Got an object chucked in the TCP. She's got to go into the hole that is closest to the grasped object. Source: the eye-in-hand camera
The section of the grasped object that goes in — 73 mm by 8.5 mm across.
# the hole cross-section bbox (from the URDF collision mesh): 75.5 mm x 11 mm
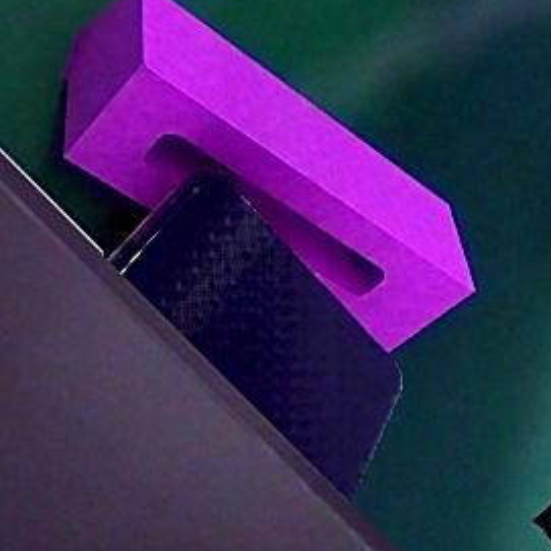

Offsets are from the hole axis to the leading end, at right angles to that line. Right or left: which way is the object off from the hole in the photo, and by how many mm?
Right, 5 mm

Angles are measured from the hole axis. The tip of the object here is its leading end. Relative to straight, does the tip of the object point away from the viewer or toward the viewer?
away

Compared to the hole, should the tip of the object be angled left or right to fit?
Left.

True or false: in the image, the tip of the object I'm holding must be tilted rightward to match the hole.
False

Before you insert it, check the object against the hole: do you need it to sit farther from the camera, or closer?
Closer

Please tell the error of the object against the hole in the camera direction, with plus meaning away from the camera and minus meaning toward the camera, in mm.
+3 mm

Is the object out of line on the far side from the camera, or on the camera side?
On the far side from the camera, 3 mm.
